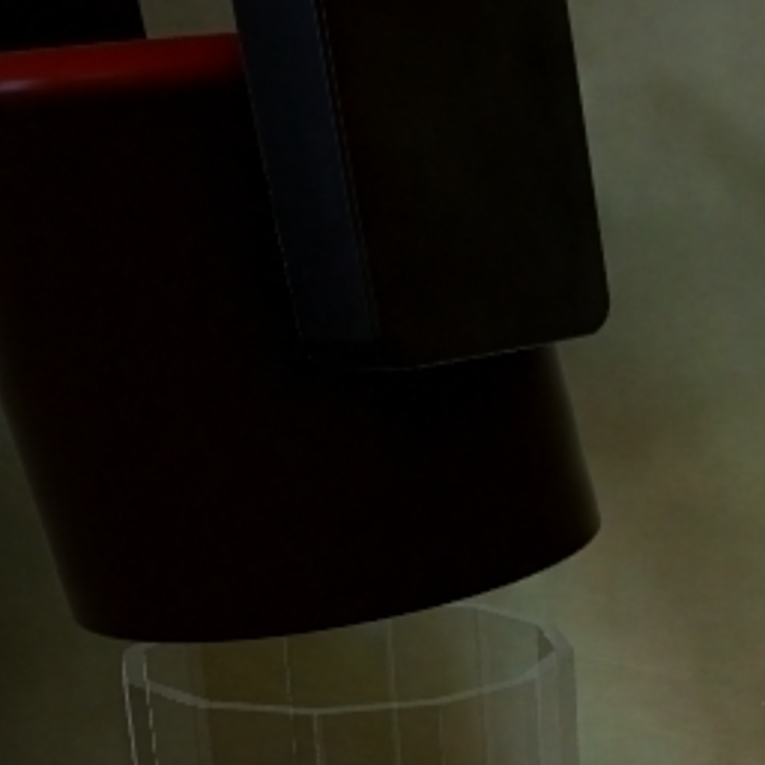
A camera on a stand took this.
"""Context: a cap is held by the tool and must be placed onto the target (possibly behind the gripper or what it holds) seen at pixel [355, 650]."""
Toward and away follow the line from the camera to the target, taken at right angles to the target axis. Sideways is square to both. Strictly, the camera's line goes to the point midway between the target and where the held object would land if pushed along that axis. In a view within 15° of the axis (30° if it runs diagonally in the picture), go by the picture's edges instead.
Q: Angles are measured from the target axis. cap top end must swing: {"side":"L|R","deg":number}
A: {"side":"R","deg":9}
